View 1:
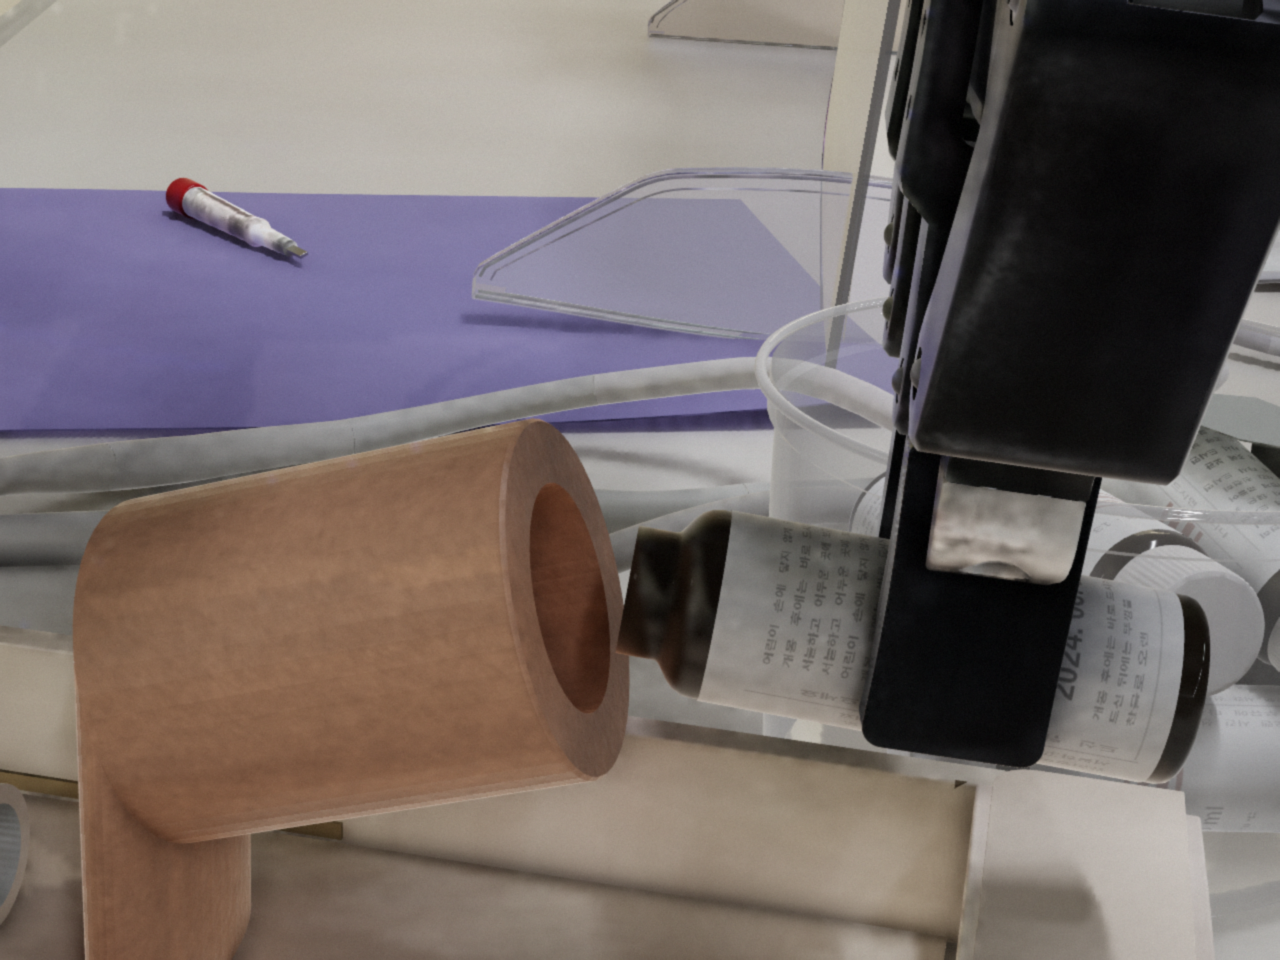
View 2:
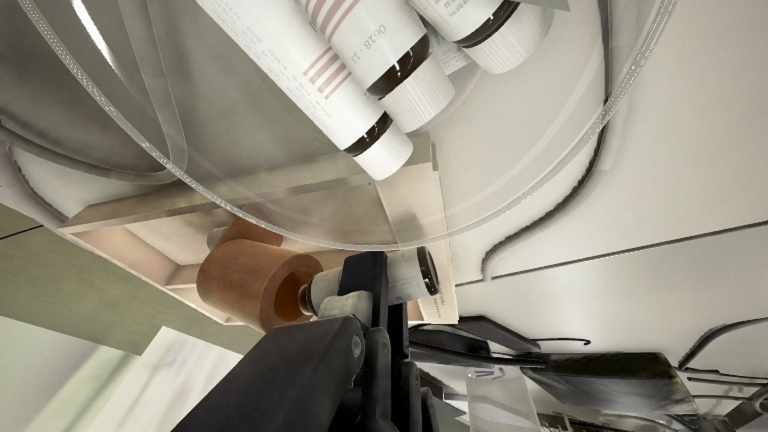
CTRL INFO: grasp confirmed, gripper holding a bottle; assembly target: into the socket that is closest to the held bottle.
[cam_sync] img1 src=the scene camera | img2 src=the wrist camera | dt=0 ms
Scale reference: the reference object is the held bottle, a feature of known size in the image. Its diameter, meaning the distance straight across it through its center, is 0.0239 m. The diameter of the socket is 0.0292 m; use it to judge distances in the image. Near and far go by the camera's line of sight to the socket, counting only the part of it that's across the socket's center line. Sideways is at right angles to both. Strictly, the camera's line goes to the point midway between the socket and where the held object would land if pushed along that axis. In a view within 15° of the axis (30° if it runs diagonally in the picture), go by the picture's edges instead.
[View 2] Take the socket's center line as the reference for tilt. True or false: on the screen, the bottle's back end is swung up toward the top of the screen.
True
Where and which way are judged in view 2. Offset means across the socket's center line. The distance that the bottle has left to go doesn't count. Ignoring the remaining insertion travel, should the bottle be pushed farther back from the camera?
No.
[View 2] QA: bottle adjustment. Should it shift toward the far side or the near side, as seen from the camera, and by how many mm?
Near side, 1.0 mm
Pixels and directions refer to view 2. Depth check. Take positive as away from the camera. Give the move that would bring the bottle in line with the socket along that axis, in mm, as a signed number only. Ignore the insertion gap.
-1.0
